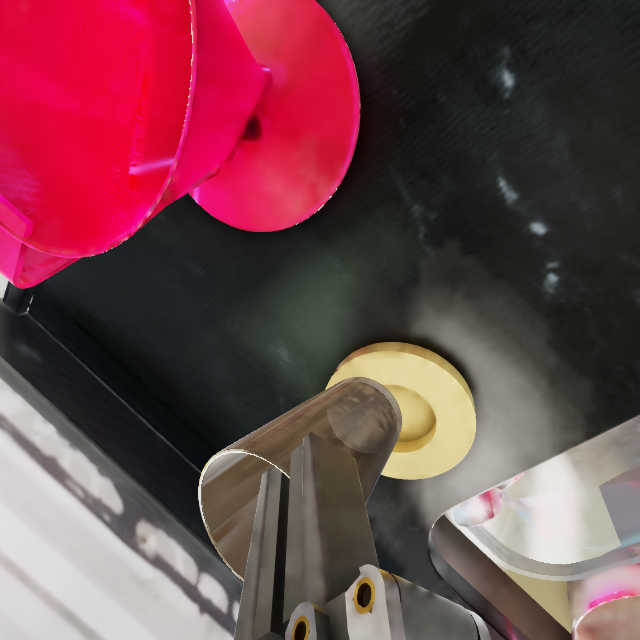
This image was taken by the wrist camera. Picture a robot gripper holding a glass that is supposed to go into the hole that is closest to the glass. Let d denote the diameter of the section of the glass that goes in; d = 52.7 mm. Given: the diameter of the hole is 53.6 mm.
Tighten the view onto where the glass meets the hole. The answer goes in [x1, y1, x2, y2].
[250, 260, 520, 530]
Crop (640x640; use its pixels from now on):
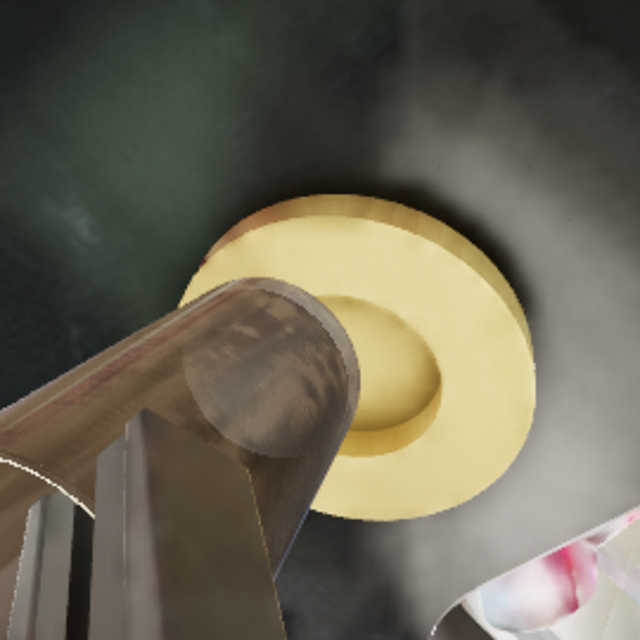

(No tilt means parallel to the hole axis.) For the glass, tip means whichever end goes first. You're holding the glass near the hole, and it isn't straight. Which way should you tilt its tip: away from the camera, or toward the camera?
toward

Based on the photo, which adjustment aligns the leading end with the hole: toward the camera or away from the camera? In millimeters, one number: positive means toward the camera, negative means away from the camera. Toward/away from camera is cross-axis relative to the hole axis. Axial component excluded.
-3.8

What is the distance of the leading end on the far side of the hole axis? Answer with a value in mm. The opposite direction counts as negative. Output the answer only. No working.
-3.8

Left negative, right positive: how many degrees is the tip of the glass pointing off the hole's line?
12°

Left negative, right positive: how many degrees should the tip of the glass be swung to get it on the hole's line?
-12°

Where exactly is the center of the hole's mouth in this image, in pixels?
[342, 378]

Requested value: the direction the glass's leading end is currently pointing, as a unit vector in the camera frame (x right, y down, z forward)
[0.48, -0.18, 0.86]

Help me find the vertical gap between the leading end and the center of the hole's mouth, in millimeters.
8.6 mm

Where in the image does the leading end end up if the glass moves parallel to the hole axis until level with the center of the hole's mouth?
[277, 345]
